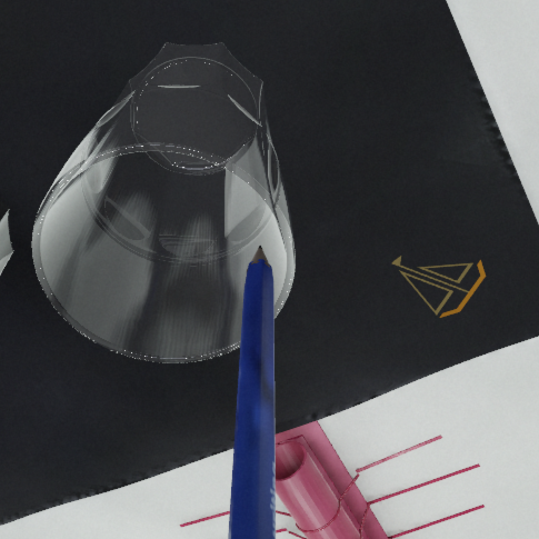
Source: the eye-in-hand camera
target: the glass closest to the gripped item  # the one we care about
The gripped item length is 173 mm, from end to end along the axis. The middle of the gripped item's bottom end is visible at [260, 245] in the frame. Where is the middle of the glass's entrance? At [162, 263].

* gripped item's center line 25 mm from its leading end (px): [258, 288]
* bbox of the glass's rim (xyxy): [39, 152, 286, 358]
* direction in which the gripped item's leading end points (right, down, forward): [0.05, -0.39, 0.92]
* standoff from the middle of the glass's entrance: 3 mm
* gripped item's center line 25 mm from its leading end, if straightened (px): [258, 299]
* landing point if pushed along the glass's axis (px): [260, 240]
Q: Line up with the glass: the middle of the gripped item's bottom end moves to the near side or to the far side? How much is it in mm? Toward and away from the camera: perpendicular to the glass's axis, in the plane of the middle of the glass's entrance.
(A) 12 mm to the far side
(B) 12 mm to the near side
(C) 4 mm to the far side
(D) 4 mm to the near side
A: A
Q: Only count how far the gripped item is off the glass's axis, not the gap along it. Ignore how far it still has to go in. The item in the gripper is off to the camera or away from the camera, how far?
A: To the camera, 12 mm.
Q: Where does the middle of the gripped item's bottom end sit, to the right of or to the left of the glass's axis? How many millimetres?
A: 27 mm right
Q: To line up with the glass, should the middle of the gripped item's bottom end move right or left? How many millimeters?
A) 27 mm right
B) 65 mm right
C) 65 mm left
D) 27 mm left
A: D
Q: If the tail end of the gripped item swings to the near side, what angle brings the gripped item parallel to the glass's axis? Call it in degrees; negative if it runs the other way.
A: -7
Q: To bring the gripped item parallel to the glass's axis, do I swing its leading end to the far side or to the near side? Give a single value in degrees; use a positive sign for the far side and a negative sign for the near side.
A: -7
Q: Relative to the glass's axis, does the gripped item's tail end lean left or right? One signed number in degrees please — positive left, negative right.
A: 1
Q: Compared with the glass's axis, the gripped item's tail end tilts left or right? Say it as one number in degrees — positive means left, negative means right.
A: 1
